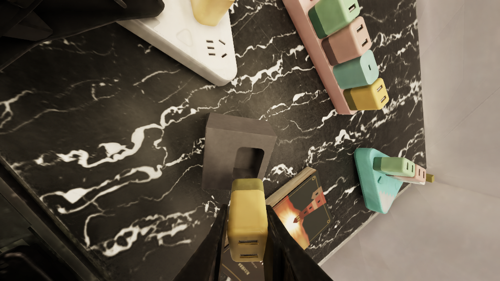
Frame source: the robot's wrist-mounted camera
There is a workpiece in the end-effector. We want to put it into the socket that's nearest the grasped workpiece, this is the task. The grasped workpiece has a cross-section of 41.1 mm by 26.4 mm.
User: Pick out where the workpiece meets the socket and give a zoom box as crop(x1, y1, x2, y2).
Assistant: crop(150, 100, 330, 280)
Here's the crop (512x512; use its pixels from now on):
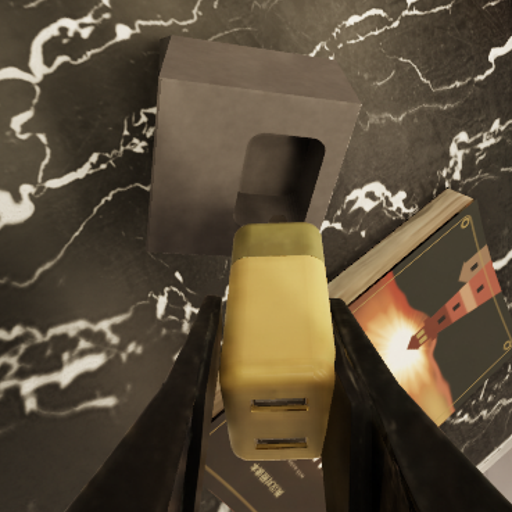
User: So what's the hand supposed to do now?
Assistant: Swing the workpiece's rear end 6.1 degrees right, pivoting on its leading end. Turn it 13.2 degrees clockwise, as seen from its rear end. Move the workpiece 2.3 mm right and 13.1 mm closer to the camera. Then guide it straight in.
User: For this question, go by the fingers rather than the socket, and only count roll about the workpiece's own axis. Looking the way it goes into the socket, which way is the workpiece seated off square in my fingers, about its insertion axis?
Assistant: Counterclockwise
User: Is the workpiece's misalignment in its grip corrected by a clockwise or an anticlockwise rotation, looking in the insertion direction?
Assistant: Clockwise
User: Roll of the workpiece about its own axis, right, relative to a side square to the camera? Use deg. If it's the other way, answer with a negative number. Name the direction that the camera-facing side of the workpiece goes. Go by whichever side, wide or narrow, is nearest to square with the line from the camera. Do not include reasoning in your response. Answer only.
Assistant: -1.4
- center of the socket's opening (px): [277, 185]
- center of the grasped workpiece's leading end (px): [278, 229]
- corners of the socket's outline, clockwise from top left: [249, 131], [329, 139], [301, 230], [231, 226]
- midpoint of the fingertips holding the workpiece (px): [280, 290]
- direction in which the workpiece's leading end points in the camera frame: [-0.02, -0.51, 0.86]
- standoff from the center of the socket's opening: 8.4 mm
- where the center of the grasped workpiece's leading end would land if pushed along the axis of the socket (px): [276, 213]
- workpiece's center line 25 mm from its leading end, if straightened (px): [287, 288]
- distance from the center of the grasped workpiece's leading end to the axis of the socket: 13.3 mm
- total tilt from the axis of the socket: 6.1 degrees
